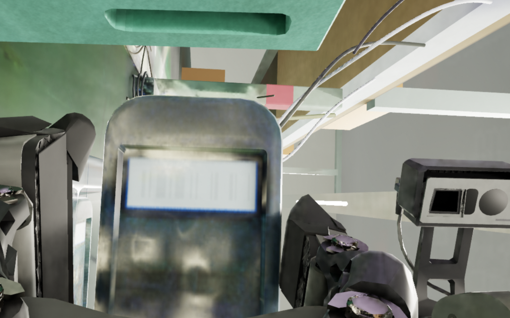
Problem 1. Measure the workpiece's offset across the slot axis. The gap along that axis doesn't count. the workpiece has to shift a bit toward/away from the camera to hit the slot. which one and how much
toward, 3.7 mm

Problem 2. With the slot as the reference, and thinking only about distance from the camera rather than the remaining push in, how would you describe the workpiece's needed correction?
Closer to the camera
